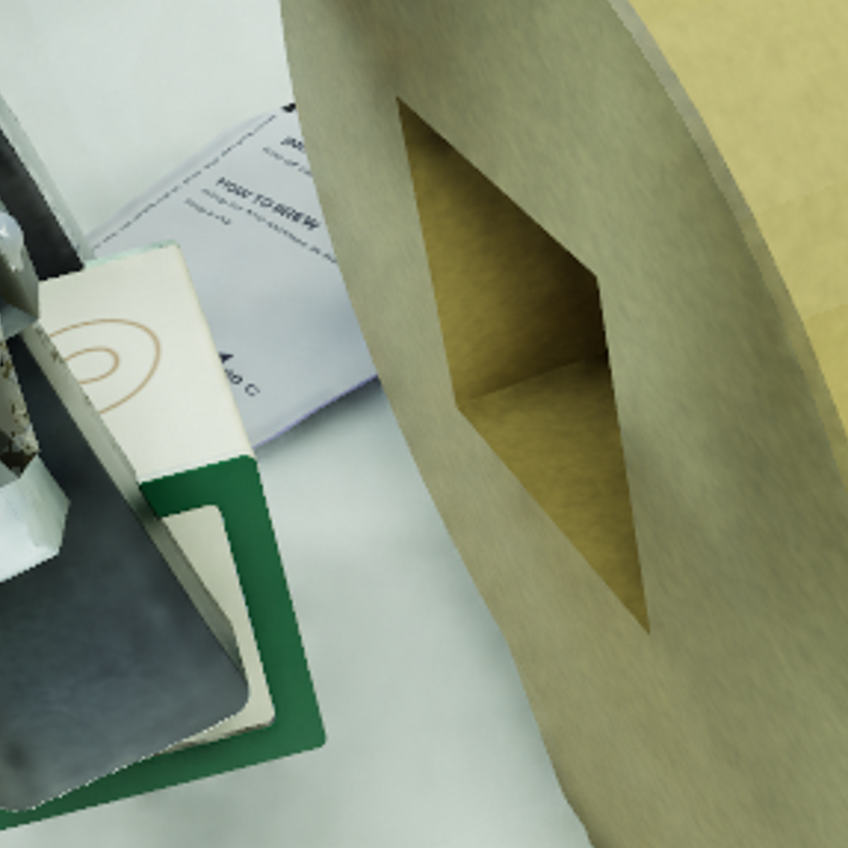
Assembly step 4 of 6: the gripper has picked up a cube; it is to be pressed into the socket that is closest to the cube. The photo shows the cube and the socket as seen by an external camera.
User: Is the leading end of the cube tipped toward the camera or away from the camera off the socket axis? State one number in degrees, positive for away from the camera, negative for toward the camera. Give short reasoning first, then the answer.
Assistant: If it were straight, the cube would be seen about 81° from end-on
It's seen about 88° from end-on
Its back end leans 88 - 81 = 7° away from the camera, so its leading end points toward the camera
Answer: -7
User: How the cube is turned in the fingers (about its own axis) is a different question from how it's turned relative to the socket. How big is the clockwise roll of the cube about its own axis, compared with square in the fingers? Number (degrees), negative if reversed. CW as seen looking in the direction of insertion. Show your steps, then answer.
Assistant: Across its leading end, its midline runs from (212, 333) to (284, 613)
Square in the fingers, that would run from (211, 331) to (285, 616)
So it's rolled about 1° clockwise
Answer: 1
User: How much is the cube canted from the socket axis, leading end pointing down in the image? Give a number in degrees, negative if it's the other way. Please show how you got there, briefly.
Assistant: Leading end at (250, 479)
10 mm back along its center line: (132, 512)
If it were straight, that would be at (135, 522)
The difference has a component of 11.1 px up in the image
At about 12.6 px/mm, that's 11.1 / 12.6 = 0.9 mm
Its back end leans asin(0.9 / 10) = 5° that way, so its leading end points down in the image
Answer: 5
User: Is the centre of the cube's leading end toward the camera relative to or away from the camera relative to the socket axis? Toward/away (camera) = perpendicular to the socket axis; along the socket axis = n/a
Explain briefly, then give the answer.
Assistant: Leading end at (250, 479), socket at (516, 351)
Gap along the axis ≈ 23.8 mm
Pushed straight in, it lands at (517, 380)
Its miss has a component of 10.7 px away from the camera
Scale that way ≈ 3.69 px/mm
Offset = 10.7 / 3.69 = 2.9 mm
Answer: Away
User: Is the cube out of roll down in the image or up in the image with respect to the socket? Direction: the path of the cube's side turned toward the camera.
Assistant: Down
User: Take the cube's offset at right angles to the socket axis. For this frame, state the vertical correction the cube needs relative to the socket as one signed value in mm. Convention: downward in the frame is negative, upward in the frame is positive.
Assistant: +2.2 mm
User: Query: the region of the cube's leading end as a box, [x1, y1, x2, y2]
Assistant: [177, 235, 329, 746]
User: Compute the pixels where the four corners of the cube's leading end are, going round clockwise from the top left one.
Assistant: (177, 235), (254, 452), (329, 746), (246, 501)
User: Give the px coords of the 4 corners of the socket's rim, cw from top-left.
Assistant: (395, 93), (597, 276), (651, 637), (456, 406)
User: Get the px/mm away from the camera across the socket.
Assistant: 3.7
